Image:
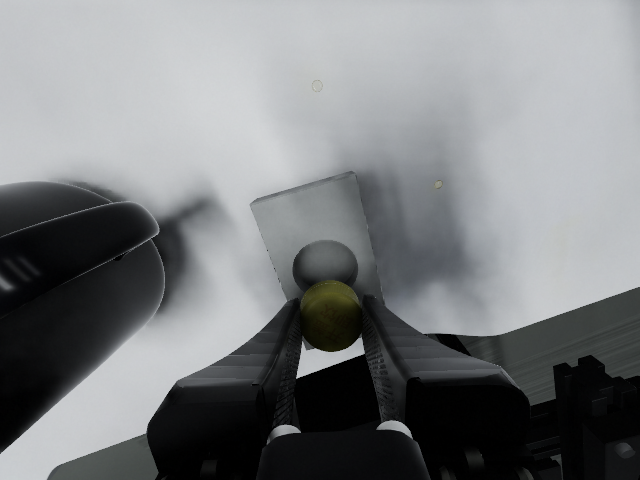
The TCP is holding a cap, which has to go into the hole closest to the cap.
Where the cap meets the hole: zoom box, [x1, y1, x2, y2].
[210, 190, 430, 410]
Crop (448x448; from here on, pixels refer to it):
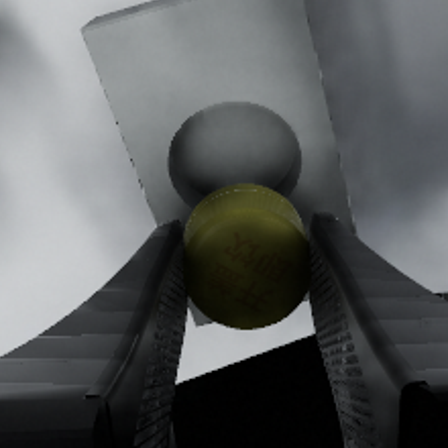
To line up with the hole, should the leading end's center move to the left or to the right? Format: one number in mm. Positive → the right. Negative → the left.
-0.7
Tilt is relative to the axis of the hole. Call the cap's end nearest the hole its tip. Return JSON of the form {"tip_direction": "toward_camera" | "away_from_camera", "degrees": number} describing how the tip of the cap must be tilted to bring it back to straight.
{"tip_direction": "toward_camera", "degrees": 10}
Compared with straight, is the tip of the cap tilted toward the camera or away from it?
The tip is tilted 10° away from the camera.
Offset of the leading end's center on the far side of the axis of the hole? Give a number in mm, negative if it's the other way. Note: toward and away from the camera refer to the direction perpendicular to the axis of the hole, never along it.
19.5
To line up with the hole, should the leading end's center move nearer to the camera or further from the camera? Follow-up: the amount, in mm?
Nearer, 19.5 mm
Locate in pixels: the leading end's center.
[244, 240]
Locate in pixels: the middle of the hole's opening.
[234, 164]
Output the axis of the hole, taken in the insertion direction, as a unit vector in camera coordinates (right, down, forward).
[-0.02, -0.34, 0.94]
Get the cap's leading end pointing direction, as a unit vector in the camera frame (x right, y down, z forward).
[-0.01, -0.18, 0.98]
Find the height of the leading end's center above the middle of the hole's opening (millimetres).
5.2 mm
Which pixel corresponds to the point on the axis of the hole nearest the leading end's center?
[235, 174]
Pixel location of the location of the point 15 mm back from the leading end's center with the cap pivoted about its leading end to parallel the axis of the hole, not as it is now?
[247, 279]
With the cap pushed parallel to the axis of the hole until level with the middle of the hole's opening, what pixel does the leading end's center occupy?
[243, 228]
